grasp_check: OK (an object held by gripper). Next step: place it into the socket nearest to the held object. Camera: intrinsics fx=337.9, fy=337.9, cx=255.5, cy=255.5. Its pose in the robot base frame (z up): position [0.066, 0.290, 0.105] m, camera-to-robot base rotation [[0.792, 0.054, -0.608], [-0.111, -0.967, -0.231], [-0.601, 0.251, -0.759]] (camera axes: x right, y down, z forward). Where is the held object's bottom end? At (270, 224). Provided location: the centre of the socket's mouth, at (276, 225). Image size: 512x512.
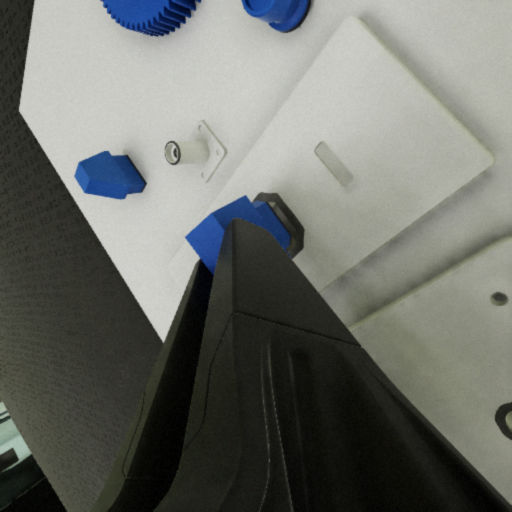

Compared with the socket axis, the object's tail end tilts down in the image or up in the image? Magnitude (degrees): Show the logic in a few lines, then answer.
Leading end at (270, 224)
10 mm back along its center line: (255, 236)
If it were straight, that would be at (250, 231)
The difference has a component of 6.4 px down in the image
At about 3.54 px/mm, that's 6.4 / 3.54 = 1.8 mm
Its tail end leans asin(1.8 / 10) = 10° that way, so its leading end points up in the image
Answer: Down, 10 deg
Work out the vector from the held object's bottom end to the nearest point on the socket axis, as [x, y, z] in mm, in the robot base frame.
[-3.1, -1.6, 0.0]
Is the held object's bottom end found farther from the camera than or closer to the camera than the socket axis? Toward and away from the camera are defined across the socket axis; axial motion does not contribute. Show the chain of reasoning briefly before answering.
Leading end at (270, 224), socket at (276, 225)
Gap along the axis ≈ 7.5 mm
Pushed straight in, it lands at (283, 220)
Its miss has a component of 8.7 px closer to the camera
Scale that way ≈ 2.53 px/mm
Offset = 8.7 / 2.53 = 3.4 mm
Answer: Closer
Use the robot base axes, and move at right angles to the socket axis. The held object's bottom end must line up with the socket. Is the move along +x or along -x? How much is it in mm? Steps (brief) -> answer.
Move down in the image ≈ 0.8 mm, along [0.25, -0.97, 0.00]
Move farther from the camera ≈ 3.4 mm, along [-0.97, -0.25, 0.00]
x: 0.8 × 0.25 + 3.4 × -0.97 = -3.1 mm
Answer: -x, 3.1 mm
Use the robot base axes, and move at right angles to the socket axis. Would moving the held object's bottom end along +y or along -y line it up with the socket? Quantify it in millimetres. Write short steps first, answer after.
Move down in the image ≈ 0.8 mm, along [0.25, -0.97, 0.00]
Move farther from the camera ≈ 3.4 mm, along [-0.97, -0.25, 0.00]
y: 0.8 × -0.97 + 3.4 × -0.25 = -1.6 mm
Answer: -y, 1.6 mm
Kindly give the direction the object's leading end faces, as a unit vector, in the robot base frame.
[-0.12, 0.16, -0.98]
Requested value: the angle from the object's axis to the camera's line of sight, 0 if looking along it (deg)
34 deg
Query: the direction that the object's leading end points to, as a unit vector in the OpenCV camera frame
[0.48, -0.40, 0.78]
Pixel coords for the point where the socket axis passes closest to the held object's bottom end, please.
(263, 229)
